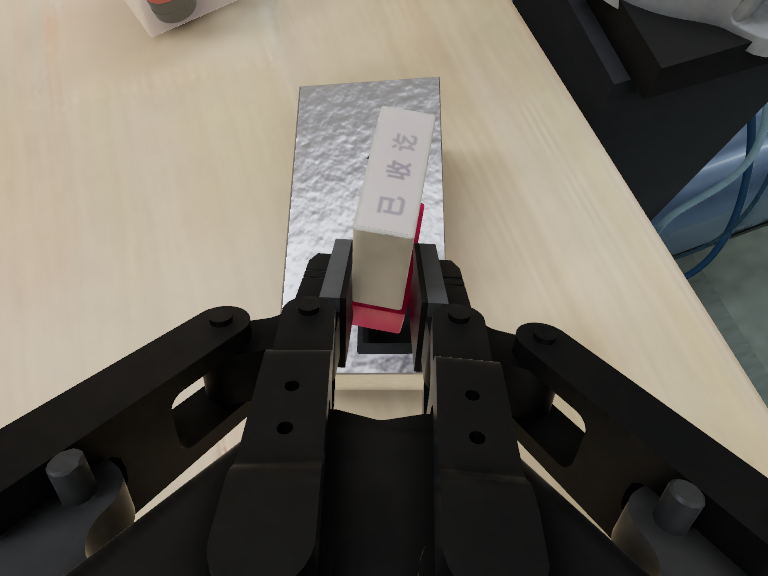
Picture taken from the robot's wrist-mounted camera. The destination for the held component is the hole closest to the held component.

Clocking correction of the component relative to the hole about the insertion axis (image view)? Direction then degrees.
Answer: CCW 10 deg
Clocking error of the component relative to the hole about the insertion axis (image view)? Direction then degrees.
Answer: CW 10 deg
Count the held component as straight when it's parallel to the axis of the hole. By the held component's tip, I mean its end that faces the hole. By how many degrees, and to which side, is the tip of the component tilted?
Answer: 9° to the left
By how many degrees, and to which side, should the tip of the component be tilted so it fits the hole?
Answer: 9° to the right
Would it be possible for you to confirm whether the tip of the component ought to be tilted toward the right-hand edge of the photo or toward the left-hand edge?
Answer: It ought to be tilted toward the right-hand edge.
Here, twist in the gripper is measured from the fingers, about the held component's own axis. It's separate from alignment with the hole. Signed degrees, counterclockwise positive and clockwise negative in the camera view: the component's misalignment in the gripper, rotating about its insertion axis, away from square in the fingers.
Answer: -8°
